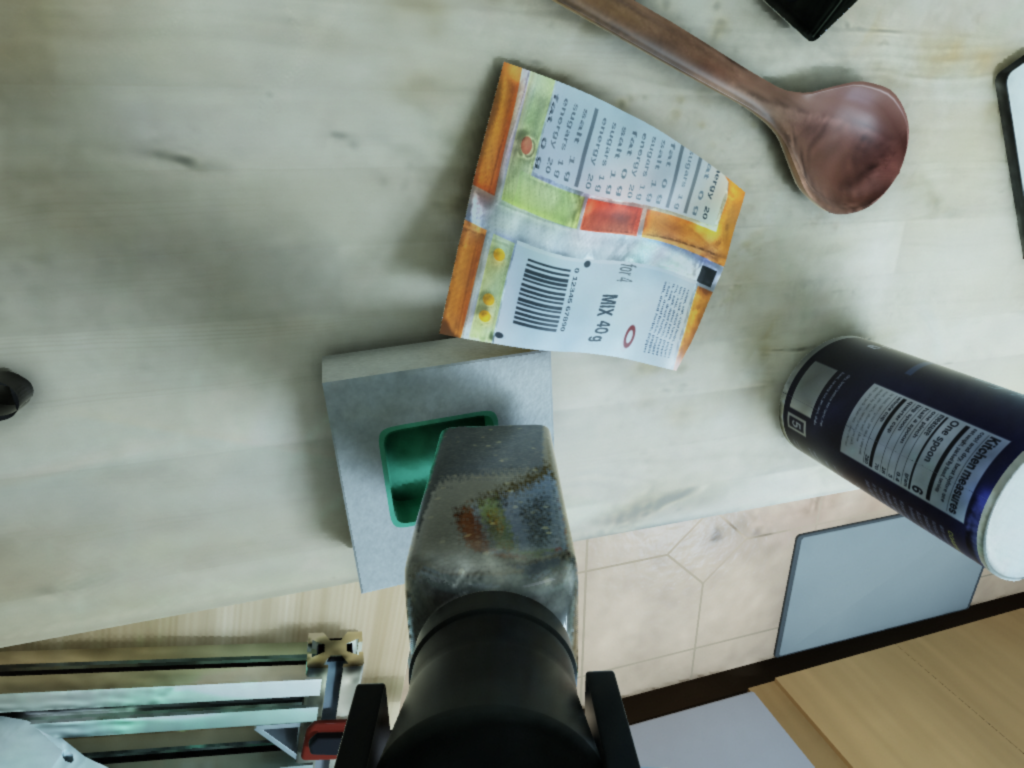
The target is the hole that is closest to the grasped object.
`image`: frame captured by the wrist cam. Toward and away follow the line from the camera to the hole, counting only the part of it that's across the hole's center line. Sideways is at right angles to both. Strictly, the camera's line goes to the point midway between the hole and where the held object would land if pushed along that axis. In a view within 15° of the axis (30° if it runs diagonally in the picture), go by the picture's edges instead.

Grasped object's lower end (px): [496, 473]
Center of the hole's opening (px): [444, 470]
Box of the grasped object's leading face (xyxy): [440, 422, 550, 520]
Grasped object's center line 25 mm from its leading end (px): [496, 496]
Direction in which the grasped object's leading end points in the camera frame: [-0.01, -0.29, 0.96]
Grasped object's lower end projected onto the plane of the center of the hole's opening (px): [490, 461]
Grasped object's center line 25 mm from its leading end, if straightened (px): [511, 499]

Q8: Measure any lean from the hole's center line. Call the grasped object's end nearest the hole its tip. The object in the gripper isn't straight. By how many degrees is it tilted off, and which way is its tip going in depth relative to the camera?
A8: 10°, tip away from the camera

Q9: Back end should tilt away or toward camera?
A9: away

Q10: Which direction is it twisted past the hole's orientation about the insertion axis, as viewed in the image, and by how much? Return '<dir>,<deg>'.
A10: clockwise,2

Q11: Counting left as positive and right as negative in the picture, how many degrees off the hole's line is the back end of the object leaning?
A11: 13°
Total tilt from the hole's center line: 16°
